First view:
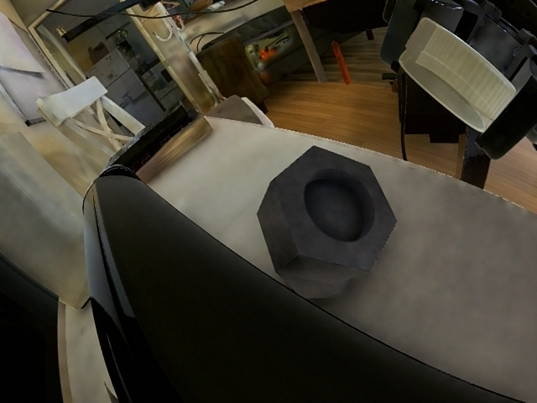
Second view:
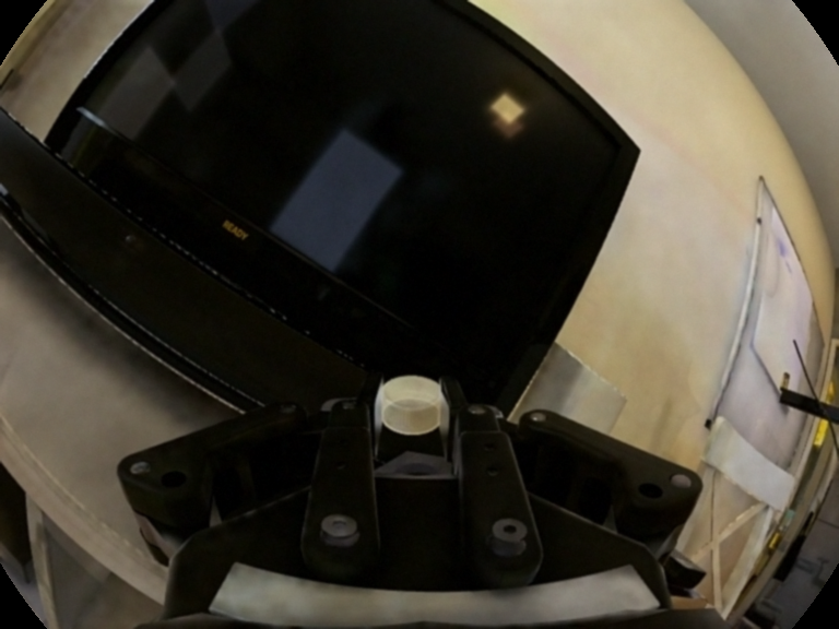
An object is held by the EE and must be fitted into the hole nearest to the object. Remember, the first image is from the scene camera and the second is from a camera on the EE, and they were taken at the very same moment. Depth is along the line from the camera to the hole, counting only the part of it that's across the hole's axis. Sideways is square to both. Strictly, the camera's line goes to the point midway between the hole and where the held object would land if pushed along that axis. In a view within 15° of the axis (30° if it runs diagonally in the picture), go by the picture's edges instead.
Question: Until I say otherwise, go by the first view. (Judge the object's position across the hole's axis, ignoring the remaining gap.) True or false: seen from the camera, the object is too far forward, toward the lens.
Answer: False
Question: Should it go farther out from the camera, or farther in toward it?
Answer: Farther in toward the camera, 6.9 mm.
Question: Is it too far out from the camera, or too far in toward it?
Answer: Too far out from the camera, 6.9 mm.
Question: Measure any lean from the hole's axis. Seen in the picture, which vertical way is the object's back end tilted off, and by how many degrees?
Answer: Up, 5°
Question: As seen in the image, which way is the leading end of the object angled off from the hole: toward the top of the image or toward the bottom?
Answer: bottom
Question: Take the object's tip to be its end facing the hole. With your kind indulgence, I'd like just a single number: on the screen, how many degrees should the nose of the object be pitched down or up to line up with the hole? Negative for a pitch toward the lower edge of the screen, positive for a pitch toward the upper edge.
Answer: +5°
